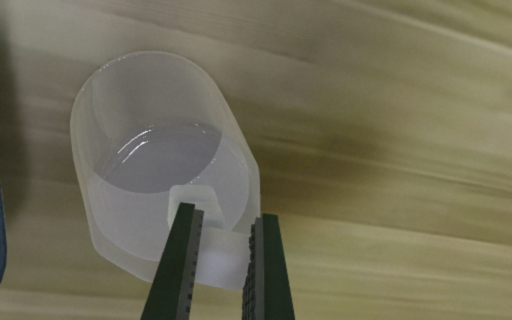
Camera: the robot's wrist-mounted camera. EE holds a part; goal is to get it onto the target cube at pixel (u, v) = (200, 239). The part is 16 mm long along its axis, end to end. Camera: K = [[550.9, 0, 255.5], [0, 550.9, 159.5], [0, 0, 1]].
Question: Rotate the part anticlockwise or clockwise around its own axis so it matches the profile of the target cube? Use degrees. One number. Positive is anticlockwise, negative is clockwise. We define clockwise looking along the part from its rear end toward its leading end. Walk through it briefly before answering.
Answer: Across its leading end, its midline runs from (199, 239) to (246, 249)
Matched to the target cube, that would run from (199, 241) to (247, 247)
So it's rolled about 5° clockwise
=> +5
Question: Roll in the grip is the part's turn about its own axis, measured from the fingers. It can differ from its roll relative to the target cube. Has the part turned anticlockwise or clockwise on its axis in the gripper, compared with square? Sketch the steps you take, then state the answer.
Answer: Across its leading end, its midline runs from (199, 239) to (246, 249)
Square in the fingers, that would run from (199, 241) to (247, 247)
So it's rolled about 5° clockwise
=> Clockwise
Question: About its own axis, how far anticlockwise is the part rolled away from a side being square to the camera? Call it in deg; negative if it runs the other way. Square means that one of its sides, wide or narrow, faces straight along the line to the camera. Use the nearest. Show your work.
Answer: Across its leading end, its midline runs from (199, 239) to (246, 249)
Square to the camera, that would run from (198, 242) to (247, 245)
So it's rolled about 10° clockwise
=> -10
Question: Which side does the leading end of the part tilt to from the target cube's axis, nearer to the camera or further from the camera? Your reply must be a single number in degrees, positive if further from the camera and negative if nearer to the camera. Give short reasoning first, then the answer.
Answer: Leading end at (223, 244)
10 mm back along its center line: (222, 261)
If it were straight, that would be at (230, 261)
The difference has a component of 2.3 px nearer to the camera
At about 2.7 px/mm, that's 2.3 / 2.7 = 0.9 mm
Its rear end leans asin(0.9 / 10) = 5° that way, so its leading end points further from the camera
=> +5
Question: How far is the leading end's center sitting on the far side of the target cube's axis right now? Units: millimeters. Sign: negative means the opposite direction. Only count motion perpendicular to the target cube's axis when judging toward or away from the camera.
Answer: +2.1
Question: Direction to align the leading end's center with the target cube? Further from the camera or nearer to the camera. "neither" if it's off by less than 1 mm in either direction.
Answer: Nearer
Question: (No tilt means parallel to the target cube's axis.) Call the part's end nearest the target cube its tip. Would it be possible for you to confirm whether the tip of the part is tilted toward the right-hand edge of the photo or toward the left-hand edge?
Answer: It is tilted toward the right-hand edge.
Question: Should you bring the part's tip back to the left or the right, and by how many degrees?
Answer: The left, 14°
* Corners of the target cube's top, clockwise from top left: (180, 218), (226, 218), (219, 259), (175, 259)
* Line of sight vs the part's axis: 31°
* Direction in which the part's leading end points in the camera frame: [-0.02, -0.38, 0.92]
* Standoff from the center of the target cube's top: 4.7 mm
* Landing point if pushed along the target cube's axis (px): (220, 237)
